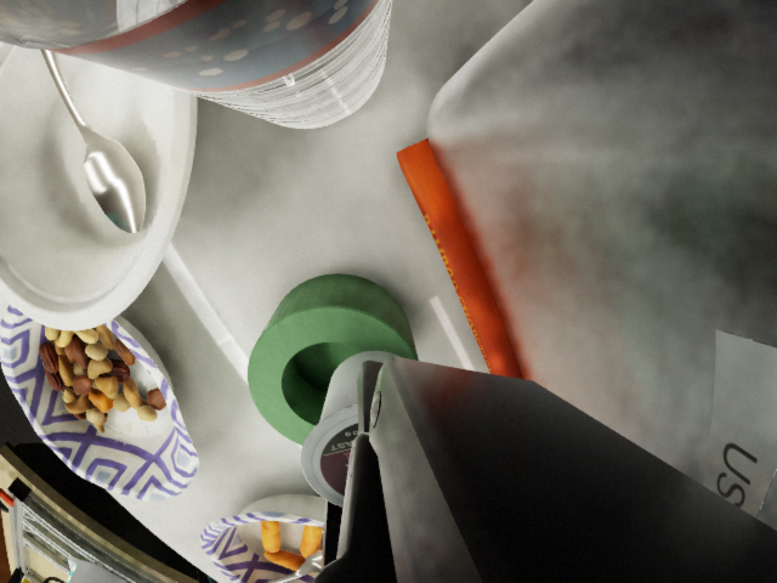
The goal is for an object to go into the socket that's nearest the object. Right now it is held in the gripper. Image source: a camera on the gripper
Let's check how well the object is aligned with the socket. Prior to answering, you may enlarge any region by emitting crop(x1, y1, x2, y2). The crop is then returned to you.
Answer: crop(210, 230, 520, 540)
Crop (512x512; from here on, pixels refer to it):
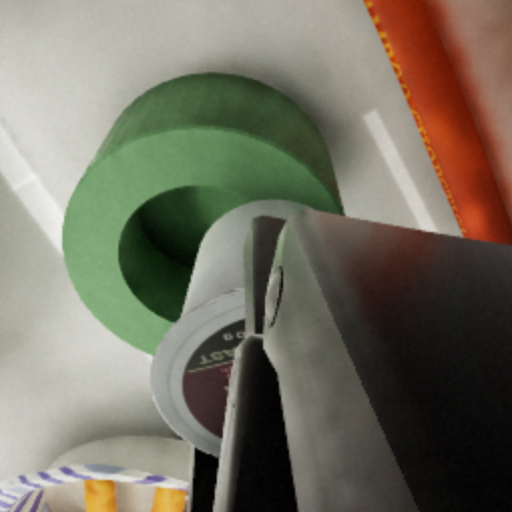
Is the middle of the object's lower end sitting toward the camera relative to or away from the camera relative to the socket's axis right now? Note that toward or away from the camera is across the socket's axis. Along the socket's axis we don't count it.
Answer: Toward
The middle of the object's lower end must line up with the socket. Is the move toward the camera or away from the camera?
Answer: Away
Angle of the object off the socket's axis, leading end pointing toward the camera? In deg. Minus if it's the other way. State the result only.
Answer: 0
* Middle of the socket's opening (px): [204, 262]
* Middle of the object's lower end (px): [271, 261]
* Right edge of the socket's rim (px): [291, 268]
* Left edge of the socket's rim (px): [118, 255]
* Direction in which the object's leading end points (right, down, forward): [-0.09, -0.33, 0.94]
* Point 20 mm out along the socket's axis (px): [197, 312]
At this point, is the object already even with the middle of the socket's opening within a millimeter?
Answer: Yes
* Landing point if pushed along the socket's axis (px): [271, 259]
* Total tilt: 2 degrees
